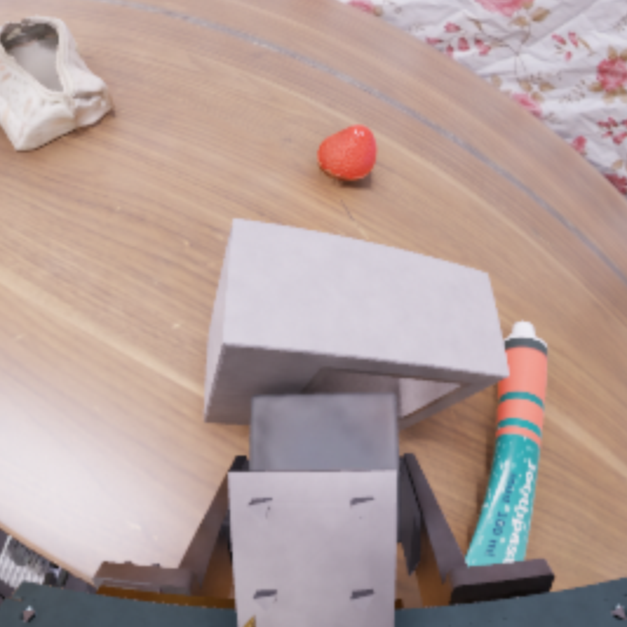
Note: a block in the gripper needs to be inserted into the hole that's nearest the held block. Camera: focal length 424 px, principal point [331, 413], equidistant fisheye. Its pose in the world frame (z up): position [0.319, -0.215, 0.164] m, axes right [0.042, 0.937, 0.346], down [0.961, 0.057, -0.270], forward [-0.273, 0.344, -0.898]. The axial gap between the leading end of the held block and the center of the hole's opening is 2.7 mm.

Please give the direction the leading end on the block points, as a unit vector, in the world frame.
[-1.00, 0.02, 0.03]
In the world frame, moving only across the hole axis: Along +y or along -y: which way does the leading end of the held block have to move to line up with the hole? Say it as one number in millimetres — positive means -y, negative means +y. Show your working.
Move right ≈ 20.7 mm, along [0.00, 0.92, 0.40]
Move farther from the camera ≈ -3.5 mm, along [0.00, 0.40, -0.92]
y: 20.7 × 0.92 + -3.5 × 0.4 = 17.6 mm
Answer: -17.6
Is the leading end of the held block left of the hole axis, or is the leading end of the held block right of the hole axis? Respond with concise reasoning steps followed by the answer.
Leading end at [324, 409], hole at [373, 398]
Gap along the axis ≈ 2.7 mm
Pushed straight in, it lands at [324, 403]
Its miss has a component of 48.9 px left
Scale that way ≈ 2.36 px/mm
Offset = 48.9 / 2.36 = 20.7 mm
Answer: left
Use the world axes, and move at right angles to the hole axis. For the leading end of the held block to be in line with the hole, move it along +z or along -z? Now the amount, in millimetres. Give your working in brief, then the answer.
Move right ≈ 20.7 mm, along [0.00, 0.92, 0.40]
Move farther from the camera ≈ -3.5 mm, along [0.00, 0.40, -0.92]
z: 20.7 × 0.4 + -3.5 × -0.92 = 11.5 mm
Answer: 11.5 mm +z
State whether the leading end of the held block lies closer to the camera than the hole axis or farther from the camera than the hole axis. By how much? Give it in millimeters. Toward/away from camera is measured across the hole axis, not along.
Hard to tell from this view: somewhere between 1.0 mm farther and 15.0 mm farther. A closer look or another angle would help.
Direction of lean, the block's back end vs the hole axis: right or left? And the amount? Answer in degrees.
2 deg left
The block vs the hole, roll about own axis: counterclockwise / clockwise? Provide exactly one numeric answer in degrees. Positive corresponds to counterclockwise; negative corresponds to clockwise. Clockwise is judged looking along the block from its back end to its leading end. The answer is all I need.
20
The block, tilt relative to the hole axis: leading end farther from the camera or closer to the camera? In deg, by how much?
1 deg closer
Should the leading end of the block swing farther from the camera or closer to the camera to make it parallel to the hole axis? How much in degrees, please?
1 deg farther
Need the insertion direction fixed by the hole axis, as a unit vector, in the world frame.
[-1.00, 0.00, 0.00]
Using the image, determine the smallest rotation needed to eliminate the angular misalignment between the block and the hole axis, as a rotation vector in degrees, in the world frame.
[0, -1, 1]
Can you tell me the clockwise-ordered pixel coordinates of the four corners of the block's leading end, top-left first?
[250, 393], [396, 391], [382, 421], [269, 423]
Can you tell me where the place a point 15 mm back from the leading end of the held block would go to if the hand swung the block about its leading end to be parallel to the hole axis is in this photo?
[325, 443]
